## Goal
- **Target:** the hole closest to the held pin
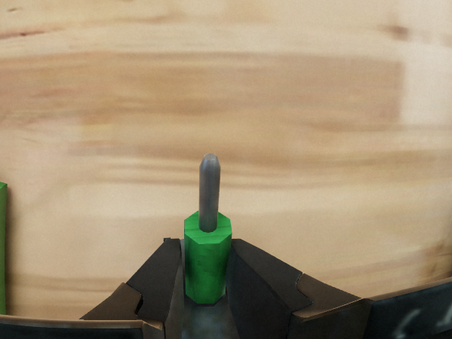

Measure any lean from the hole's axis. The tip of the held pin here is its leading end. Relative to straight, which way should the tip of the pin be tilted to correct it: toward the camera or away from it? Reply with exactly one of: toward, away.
away
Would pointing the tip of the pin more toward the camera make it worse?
Yes
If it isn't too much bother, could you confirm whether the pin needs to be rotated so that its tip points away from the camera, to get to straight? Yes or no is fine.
Yes
